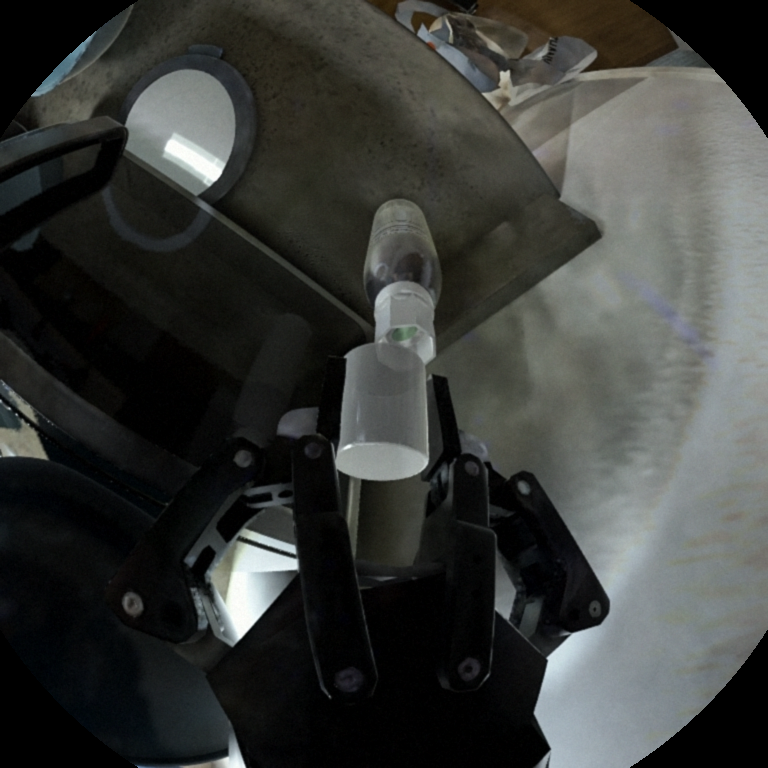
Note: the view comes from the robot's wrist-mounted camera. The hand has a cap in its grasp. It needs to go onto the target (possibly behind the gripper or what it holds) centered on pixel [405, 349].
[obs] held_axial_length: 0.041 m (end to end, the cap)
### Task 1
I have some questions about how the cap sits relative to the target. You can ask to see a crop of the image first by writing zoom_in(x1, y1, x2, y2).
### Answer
zoom_in(280, 310, 510, 540)
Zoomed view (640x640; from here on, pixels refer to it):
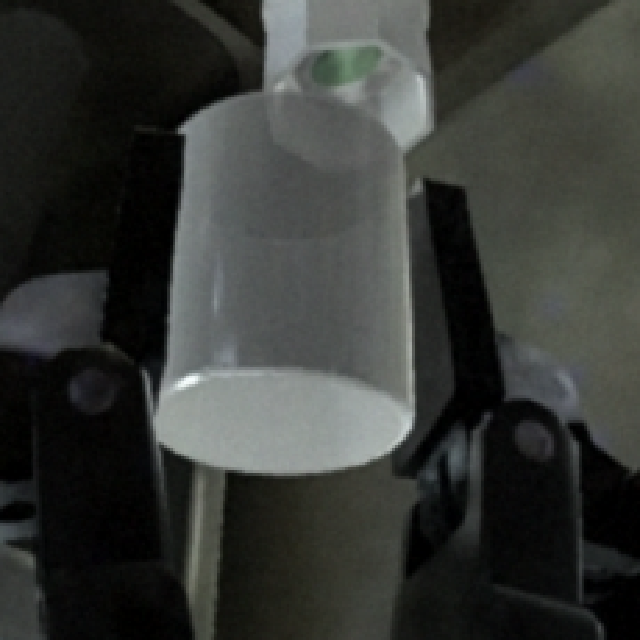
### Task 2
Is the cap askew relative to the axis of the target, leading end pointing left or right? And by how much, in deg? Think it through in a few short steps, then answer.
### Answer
Leading end at (284, 175)
30 mm back along its center line: (280, 354)
If it were straight, that would be at (278, 339)
The difference has a component of 1.2 px right
At about 7.82 px/mm, that's 1.2 / 7.82 = 0.2 mm
Its tail end leans asin(0.2 / 30) = 0° that way
So: 0°
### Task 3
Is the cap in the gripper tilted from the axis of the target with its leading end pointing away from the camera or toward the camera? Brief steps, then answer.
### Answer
Leading end at (284, 175)
30 mm back along its center line: (280, 354)
If it were straight, that would be at (278, 339)
The difference has a component of 16.2 px away from the camera
At about 4.51 px/mm, that's 16.2 / 4.51 = 3.6 mm
Its tail end leans asin(3.6 / 30) = 7° that way, so its leading end points toward the camera
So: Toward
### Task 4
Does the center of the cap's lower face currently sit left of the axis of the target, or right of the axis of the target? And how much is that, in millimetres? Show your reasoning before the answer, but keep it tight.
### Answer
Leading end at (284, 175), target at (349, 108)
Gap along the axis ≈ 19.5 mm
Pushed straight on, it lands at (288, 94)
Its miss has a component of 61.9 px left
Scale that way ≈ 6.0 px/mm
Offset = 61.9 / 6.0 = 10.3 mm
So: Left, 10.3 mm
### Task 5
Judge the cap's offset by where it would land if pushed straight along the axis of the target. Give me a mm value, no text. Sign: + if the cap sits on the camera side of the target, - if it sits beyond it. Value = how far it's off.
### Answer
3.2
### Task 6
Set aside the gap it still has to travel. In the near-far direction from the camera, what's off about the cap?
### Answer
It's too near the camera.
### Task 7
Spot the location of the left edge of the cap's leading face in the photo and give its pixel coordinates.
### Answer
(166, 176)
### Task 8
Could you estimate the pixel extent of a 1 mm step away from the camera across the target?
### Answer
4.6
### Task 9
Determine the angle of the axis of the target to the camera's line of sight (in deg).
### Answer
39°
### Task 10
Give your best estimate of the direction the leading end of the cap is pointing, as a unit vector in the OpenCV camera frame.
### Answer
[0.02, -0.79, 0.61]
